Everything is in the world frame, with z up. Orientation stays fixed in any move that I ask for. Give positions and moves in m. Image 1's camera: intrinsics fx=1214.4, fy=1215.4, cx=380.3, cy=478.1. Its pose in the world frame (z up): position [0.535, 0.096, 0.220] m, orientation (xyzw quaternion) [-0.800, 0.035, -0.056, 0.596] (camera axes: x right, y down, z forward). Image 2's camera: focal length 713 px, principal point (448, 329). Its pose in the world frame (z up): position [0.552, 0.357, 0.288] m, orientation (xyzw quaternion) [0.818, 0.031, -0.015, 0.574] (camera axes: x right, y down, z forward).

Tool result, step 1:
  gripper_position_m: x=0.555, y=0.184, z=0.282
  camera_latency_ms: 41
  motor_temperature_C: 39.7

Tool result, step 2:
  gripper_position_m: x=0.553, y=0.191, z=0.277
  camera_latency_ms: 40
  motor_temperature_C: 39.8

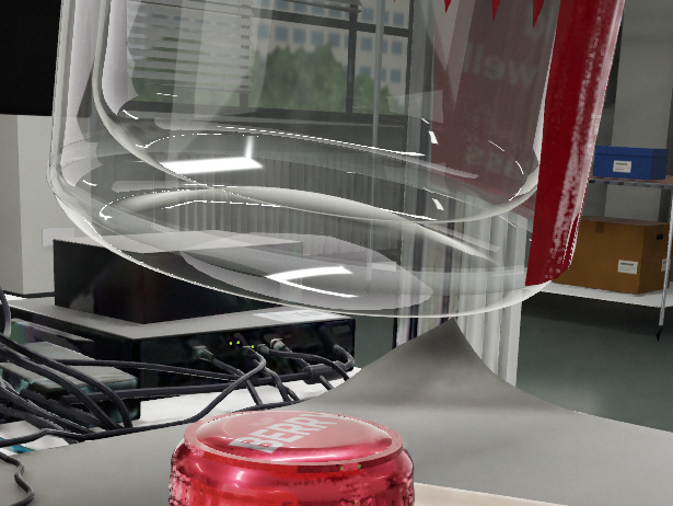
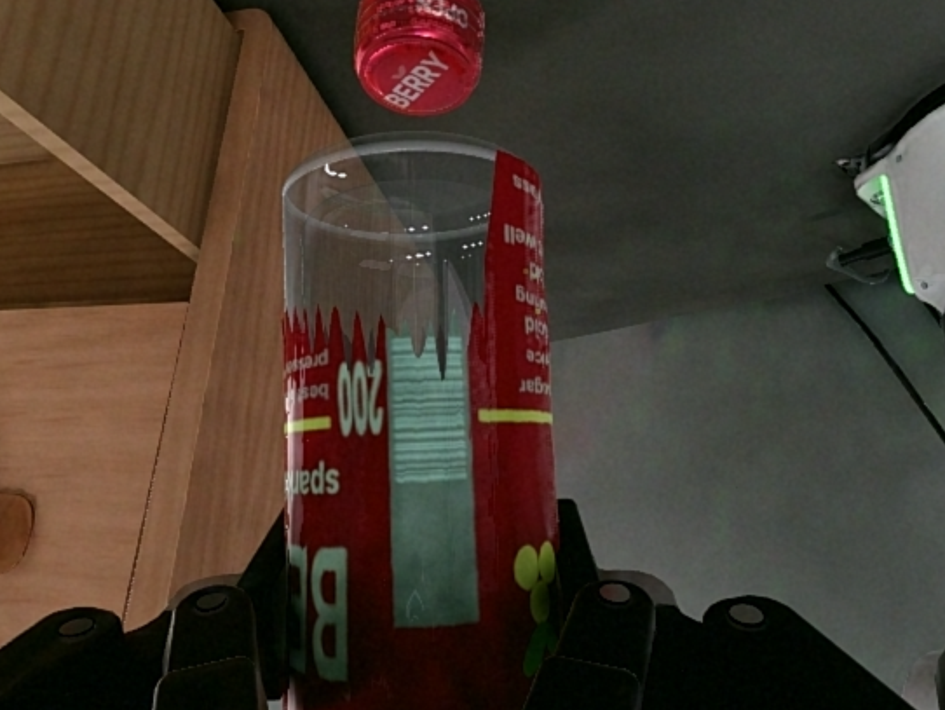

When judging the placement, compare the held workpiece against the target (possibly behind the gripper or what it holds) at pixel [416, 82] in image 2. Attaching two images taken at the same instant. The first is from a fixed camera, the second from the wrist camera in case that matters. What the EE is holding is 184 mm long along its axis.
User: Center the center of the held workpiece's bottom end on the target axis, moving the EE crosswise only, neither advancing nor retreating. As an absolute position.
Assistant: x=0.552, y=0.196, z=0.277

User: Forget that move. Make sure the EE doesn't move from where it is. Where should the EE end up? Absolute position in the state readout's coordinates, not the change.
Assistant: x=0.553, y=0.191, z=0.277

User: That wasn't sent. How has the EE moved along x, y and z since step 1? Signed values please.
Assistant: x=-0.002, y=0.007, z=-0.005
